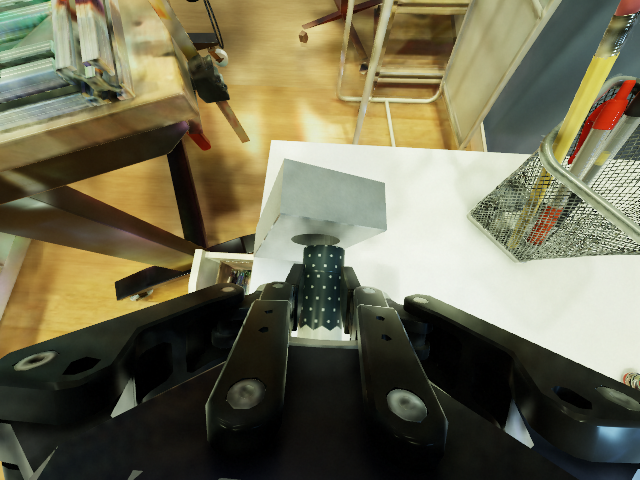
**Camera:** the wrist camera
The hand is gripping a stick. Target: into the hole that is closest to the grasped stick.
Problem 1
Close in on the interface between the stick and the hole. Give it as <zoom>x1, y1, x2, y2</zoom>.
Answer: <zoom>260, 200, 430, 370</zoom>
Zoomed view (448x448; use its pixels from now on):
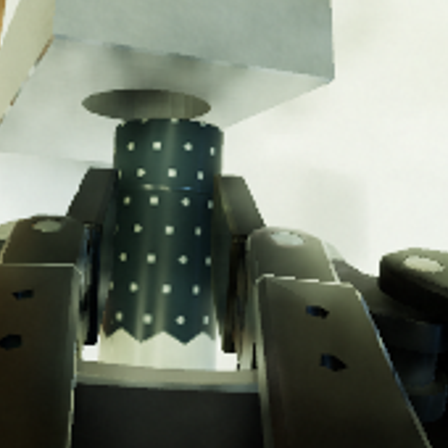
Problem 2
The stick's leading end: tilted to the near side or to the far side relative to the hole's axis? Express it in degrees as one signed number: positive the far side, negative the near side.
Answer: -1
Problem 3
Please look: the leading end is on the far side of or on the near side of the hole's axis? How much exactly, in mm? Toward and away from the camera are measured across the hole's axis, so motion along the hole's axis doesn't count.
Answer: Hard to tell from this view: probably between 8.0 mm to the near side and 3.0 mm to the far side. A closer look or another angle would help.
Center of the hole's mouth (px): x=146, y=107
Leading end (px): x=169, y=129
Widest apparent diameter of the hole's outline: 129 px
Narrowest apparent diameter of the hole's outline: 33 px
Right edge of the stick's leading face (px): x=223, y=131
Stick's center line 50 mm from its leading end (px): x=160, y=353
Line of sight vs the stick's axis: 78°
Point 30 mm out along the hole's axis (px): x=141, y=231
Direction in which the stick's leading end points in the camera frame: [0.04, -0.97, 0.24]
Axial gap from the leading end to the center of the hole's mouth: 6.0 mm
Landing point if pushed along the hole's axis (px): x=170, y=105
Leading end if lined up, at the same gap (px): x=145, y=131
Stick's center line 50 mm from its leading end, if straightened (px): x=163, y=353
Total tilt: 1°
